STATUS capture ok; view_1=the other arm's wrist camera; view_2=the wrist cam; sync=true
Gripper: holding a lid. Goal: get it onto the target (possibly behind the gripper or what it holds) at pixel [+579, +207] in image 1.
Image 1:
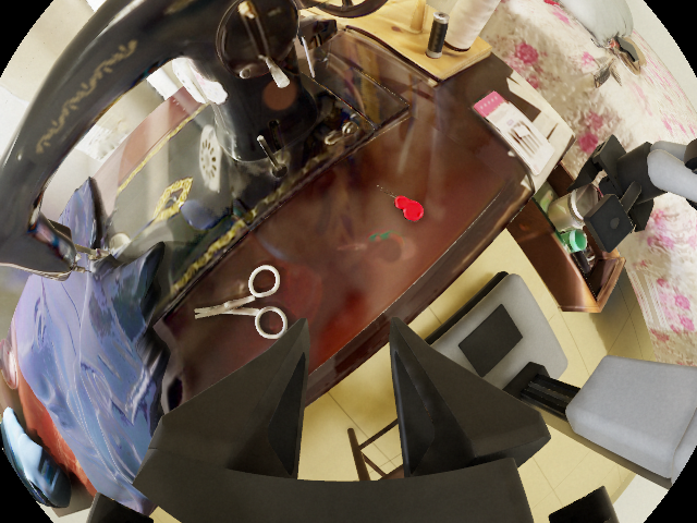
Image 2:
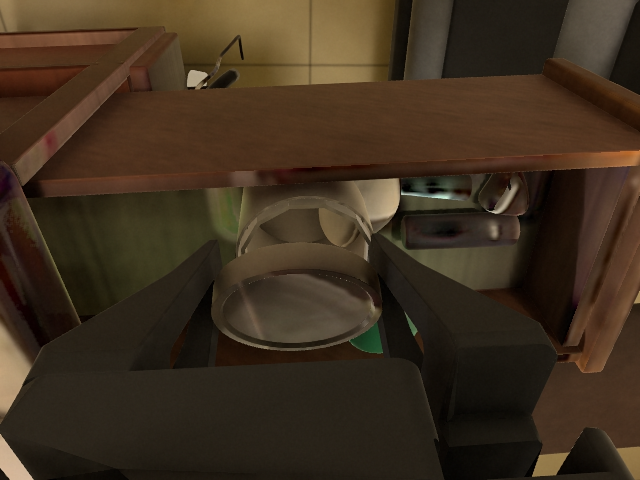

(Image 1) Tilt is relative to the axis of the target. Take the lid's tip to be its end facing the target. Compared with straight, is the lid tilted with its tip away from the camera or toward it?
It's tilted with its tip away from the camera.
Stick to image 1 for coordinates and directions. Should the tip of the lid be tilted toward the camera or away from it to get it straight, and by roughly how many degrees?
Toward the camera, 18°
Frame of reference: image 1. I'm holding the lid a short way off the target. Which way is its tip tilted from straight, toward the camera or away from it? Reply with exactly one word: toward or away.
away
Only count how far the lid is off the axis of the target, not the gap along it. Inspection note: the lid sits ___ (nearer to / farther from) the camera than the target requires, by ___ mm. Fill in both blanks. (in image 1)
Nearer to, 1.2 mm
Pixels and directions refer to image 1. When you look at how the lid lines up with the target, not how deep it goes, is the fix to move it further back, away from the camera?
Yes
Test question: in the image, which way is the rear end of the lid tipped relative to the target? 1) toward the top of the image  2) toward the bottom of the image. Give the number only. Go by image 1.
2
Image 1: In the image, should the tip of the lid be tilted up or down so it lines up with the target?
down
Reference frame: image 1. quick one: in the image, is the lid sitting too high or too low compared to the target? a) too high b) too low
a
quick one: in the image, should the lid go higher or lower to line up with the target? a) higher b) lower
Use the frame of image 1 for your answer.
b
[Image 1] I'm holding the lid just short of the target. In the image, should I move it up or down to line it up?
down
